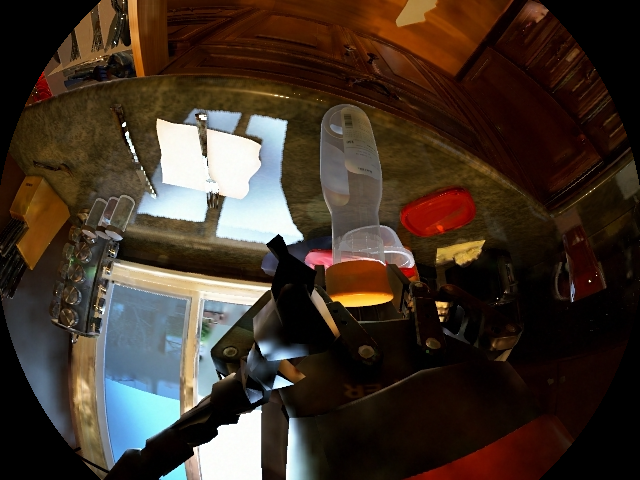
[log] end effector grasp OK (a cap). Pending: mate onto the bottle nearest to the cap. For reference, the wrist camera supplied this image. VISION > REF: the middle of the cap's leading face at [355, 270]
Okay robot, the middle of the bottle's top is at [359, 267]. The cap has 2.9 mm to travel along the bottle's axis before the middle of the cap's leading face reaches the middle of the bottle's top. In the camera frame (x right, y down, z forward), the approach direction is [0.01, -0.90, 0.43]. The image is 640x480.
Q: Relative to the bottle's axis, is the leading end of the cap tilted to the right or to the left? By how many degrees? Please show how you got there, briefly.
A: Leading end at [355, 270]
20 mm back along its center line: [357, 296]
If it were straight, that would be at [356, 296]
The difference has a component of 0.3 px to the right
At about 1.39 px/mm, that's 0.3 / 1.39 = 0.2 mm
Its rear end leans asin(0.2 / 20) = 1° that way, so its leading end points to the left
Answer: 1 degree left
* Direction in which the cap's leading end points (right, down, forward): [0.00, -0.90, 0.43]
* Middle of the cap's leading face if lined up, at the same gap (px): [359, 271]
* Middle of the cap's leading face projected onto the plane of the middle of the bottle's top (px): [355, 266]
